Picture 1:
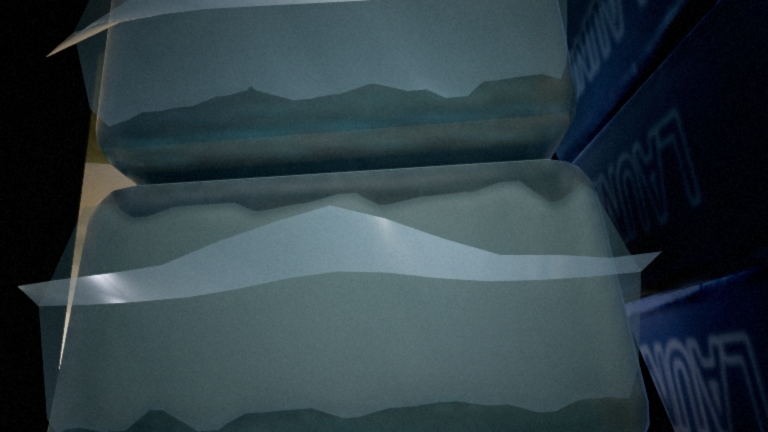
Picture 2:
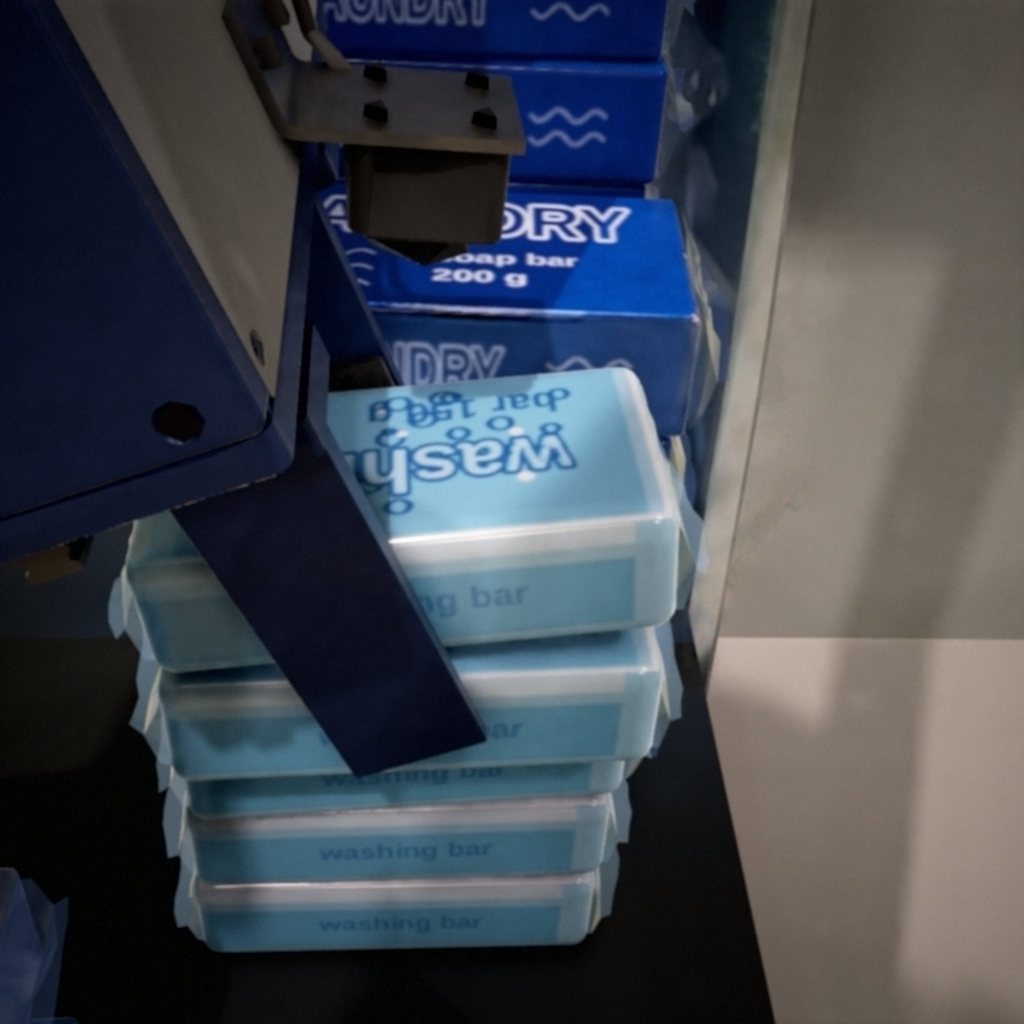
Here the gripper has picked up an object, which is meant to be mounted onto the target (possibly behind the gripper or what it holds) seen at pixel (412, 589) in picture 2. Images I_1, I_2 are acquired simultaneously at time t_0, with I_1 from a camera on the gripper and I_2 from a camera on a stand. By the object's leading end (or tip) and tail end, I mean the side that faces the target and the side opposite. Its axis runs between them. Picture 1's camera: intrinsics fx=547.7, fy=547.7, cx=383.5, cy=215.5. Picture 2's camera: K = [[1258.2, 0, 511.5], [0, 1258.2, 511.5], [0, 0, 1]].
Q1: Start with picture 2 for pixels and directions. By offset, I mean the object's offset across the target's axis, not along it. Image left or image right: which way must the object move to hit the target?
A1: Image left

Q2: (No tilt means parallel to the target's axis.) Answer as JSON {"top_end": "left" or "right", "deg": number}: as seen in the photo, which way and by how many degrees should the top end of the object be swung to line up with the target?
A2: {"top_end": "right", "deg": 6}

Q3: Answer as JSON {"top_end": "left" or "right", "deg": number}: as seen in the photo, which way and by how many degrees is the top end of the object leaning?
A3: {"top_end": "left", "deg": 6}
